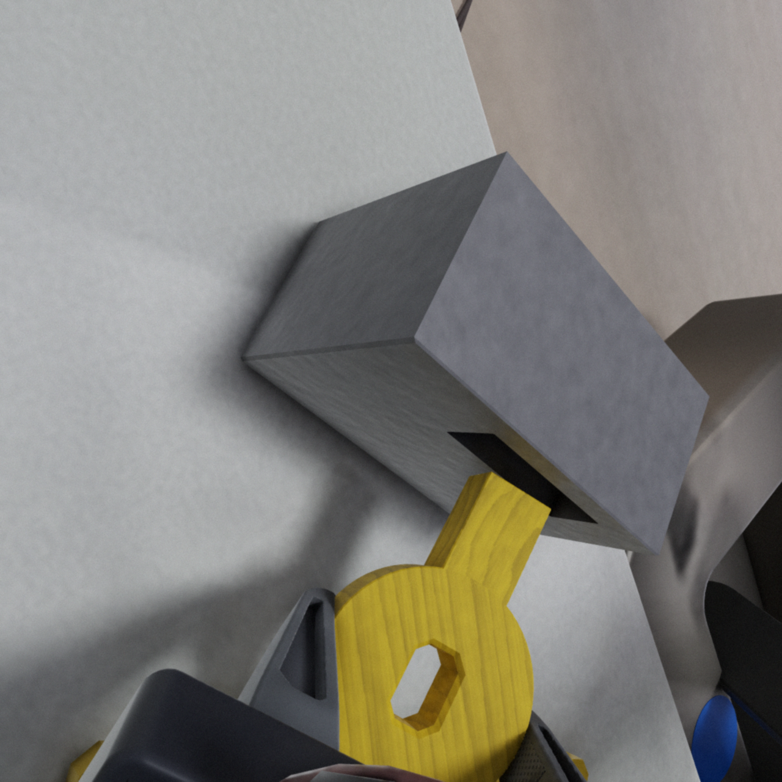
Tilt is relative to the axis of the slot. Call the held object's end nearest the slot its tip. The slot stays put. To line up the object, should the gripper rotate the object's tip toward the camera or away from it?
Rotate the tip 1.9° away from the camera.

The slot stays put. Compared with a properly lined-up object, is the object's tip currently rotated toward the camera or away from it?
The tip is rotated 1.9° toward the camera.

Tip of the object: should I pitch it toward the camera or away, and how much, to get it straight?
Away, 1.9°

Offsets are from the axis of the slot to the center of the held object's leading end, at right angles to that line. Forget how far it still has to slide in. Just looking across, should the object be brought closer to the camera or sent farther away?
closer

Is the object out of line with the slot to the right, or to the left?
left

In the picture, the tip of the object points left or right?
right
